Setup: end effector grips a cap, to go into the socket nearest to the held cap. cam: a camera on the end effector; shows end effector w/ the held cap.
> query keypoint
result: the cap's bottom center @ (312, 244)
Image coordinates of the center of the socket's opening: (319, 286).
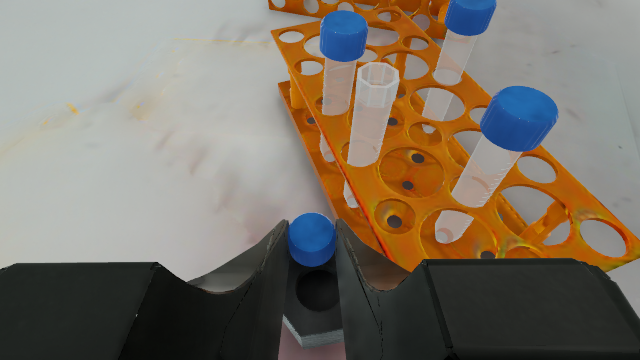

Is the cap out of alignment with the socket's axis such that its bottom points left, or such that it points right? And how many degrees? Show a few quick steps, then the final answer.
Bottom at (312, 244)
10 mm back along its center line: (311, 234)
If it were straight, that would be at (311, 234)
The difference has a component of 0.0 px right
At about 2.31 px/mm, that's 0.0 / 2.31 = 0.0 mm
Its rear end leans asin(0.0 / 10) = 0° that way
Answer: 0°
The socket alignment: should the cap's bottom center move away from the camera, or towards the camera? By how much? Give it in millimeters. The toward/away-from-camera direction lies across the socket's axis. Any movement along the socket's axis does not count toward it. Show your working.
Bottom at (312, 244), socket at (319, 286)
Gap along the axis ≈ 14.6 mm
Pushed straight in, it lands at (313, 257)
Its miss has a component of 29.8 px away from the camera
Scale that way ≈ 2.02 px/mm
Offset = 29.8 / 2.02 = 14.8 mm
Answer: Towards, 14.8 mm
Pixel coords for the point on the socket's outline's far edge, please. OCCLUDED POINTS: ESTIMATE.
(317, 264)
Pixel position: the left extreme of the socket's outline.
(295, 288)
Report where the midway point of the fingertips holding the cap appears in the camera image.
(311, 216)
